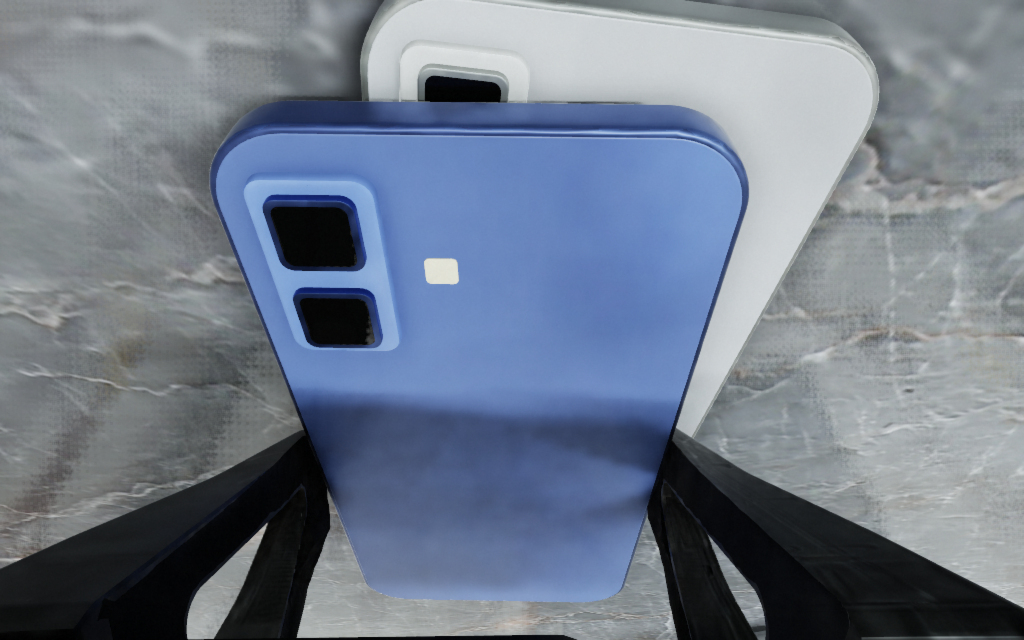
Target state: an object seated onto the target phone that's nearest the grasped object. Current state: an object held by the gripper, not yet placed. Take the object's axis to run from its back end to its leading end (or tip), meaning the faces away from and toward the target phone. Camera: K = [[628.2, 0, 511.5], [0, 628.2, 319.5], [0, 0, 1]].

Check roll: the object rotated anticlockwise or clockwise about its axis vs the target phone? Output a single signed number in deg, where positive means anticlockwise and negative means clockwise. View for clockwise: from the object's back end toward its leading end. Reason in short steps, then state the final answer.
Across its leading end, its midline runs from [321, 429] to [660, 434]
Matched to the target phone, that would run from [318, 418] to [656, 444]
So it's rolled about 6° anticlockwise
Answer: 6
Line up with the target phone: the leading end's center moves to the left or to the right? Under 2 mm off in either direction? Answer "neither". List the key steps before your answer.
Leading end at [490, 431], target phone at [551, 383]
Gap along the axis ≈ 5.8 mm
Pushed straight on, it lands at [491, 409]
Its miss has a component of 60.1 px to the left
Scale that way ≈ 4.71 px/mm
Offset = 60.1 / 4.71 = 12.8 mm
Answer: Right
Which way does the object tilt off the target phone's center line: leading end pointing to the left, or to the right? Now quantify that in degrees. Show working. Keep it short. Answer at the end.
Leading end at [490, 431]
10 mm back along its center line: [488, 473]
If it were straight, that would be at [488, 473]
The difference has a component of 0.1 px to the left
At about 5.0 px/mm, that's 0.1 / 5.0 = 0.0 mm
Its back end leans asin(0.0 / 10) = 0° that way
Answer: 0 deg
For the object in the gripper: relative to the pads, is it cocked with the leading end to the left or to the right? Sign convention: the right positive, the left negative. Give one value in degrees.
2
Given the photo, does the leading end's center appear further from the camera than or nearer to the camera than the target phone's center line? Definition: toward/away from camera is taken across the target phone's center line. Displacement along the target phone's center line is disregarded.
Further
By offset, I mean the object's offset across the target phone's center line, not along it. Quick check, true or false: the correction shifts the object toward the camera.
True
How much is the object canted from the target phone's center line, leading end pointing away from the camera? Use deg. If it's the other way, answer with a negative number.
0
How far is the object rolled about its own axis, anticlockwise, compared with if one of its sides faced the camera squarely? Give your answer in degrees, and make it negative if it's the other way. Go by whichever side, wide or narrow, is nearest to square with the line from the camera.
3
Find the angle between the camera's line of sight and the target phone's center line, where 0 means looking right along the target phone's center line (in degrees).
51
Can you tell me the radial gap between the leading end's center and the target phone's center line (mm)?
15.6
